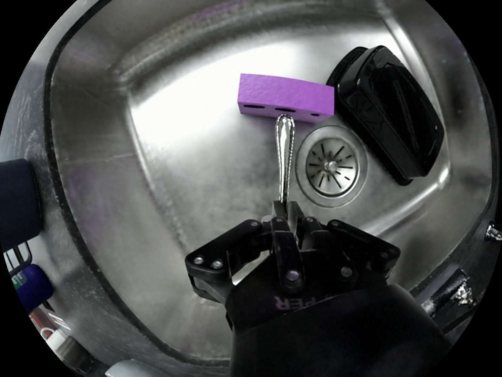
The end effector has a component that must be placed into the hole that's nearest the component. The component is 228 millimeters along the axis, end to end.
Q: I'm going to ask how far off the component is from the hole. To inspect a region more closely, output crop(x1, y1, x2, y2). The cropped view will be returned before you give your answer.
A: crop(240, 100, 340, 200)
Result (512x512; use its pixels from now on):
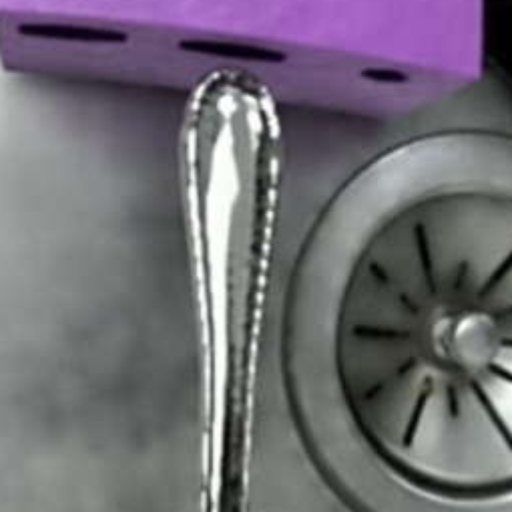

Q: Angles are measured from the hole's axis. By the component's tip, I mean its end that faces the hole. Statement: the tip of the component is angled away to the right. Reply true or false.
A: false

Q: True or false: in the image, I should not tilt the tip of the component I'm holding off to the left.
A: True

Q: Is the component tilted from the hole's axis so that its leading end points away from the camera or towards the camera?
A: Away
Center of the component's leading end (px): (230, 71)
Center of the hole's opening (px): (233, 50)
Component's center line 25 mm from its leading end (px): (231, 185)
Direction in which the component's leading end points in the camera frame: [0.04, -1.00, 0.00]
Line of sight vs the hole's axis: 74°
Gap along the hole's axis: 4.6 mm
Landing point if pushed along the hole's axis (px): (232, 50)
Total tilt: 11°
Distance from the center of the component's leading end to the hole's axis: 0.3 mm
